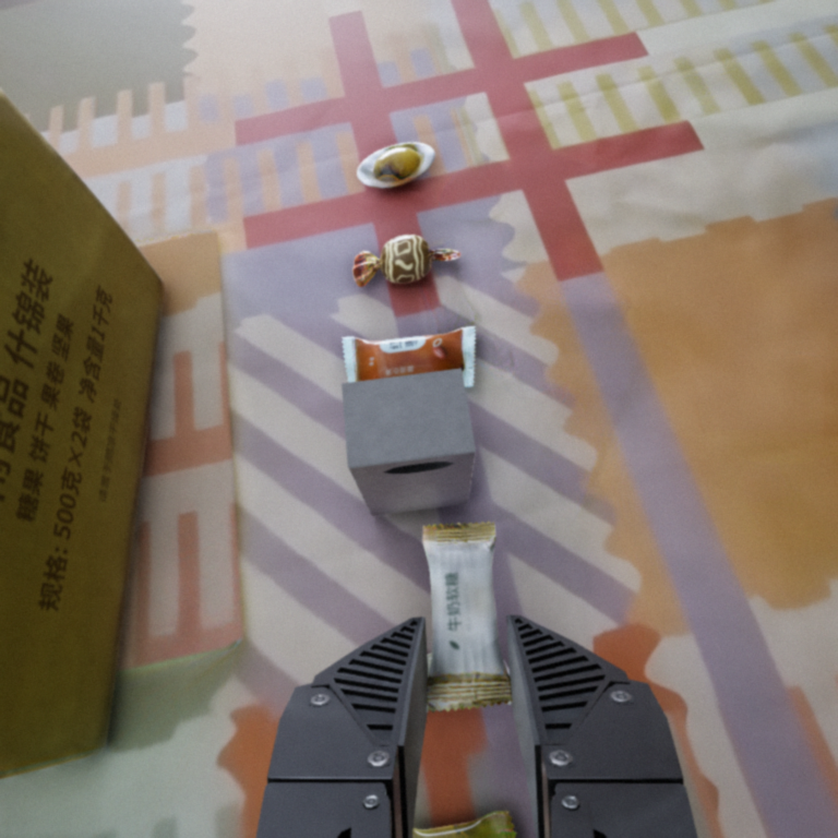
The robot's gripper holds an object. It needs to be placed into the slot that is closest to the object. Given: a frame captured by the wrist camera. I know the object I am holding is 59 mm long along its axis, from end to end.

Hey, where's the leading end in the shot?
[458, 522]
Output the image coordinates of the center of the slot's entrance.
[419, 468]
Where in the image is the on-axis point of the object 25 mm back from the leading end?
[463, 596]
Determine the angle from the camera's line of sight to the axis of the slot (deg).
71
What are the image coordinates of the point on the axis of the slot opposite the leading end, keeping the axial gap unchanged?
[426, 521]
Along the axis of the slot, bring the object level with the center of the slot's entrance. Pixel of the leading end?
[450, 470]
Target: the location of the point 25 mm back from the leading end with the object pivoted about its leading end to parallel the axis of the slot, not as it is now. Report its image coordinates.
[469, 596]
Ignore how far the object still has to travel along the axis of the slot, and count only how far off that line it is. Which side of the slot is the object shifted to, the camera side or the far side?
The far side, 7.8 mm.
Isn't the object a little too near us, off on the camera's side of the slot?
No
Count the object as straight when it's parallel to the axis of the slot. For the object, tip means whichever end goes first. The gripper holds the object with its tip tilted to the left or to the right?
The tip is tilted to the right.
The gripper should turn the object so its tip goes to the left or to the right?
So the tip goes to the left.
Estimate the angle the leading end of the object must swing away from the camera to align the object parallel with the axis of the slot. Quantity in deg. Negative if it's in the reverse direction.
-4
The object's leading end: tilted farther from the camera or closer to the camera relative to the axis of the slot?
Farther
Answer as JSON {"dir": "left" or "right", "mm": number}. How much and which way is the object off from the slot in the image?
{"dir": "right", "mm": 10.9}
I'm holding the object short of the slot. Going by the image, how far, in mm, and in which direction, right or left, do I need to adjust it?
10.9 mm, left
